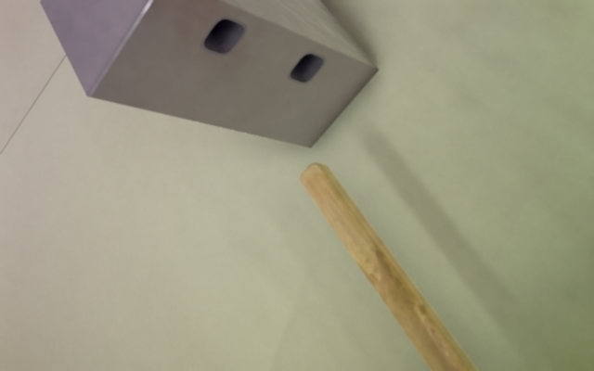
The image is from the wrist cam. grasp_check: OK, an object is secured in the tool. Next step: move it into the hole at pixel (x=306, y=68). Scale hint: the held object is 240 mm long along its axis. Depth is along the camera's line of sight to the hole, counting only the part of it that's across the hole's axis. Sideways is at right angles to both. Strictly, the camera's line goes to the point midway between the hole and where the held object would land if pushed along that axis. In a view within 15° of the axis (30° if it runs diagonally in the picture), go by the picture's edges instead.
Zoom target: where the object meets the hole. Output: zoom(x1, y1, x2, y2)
zoom(100, 0, 400, 300)
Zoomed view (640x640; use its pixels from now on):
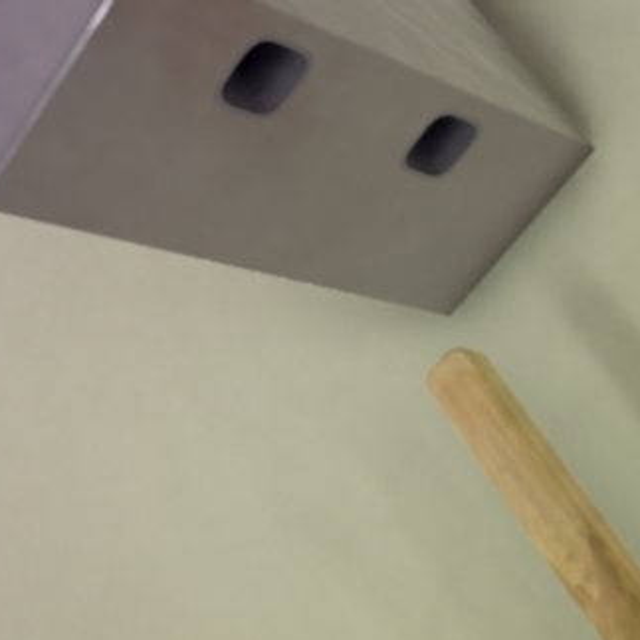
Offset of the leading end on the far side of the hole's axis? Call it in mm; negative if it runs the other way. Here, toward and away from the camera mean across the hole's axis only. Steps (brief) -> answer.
Leading end at [449, 362], hole at [441, 146]
Gap along the axis ≈ 27.5 mm
Pushed straight in, it lands at [348, 216]
Its miss has a component of 0.6 px away from the camera
Scale that way ≈ 4.55 px/mm
Offset = 0.6 / 4.55 = 0.1 mm
Final answer: +0.1
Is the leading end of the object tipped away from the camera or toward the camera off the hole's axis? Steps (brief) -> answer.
Leading end at [449, 362]
30 mm back along its center line: [585, 551]
If it were straight, that would be at [580, 550]
The difference has a component of 4.0 px away from the camera
At about 3.13 px/mm, that's 4.0 / 3.13 = 1.3 mm
Its rear end leans asin(1.3 / 30) = 2° that way, so its leading end points toward the camera
Final answer: toward
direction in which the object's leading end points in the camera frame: [-0.51, -0.73, 0.45]
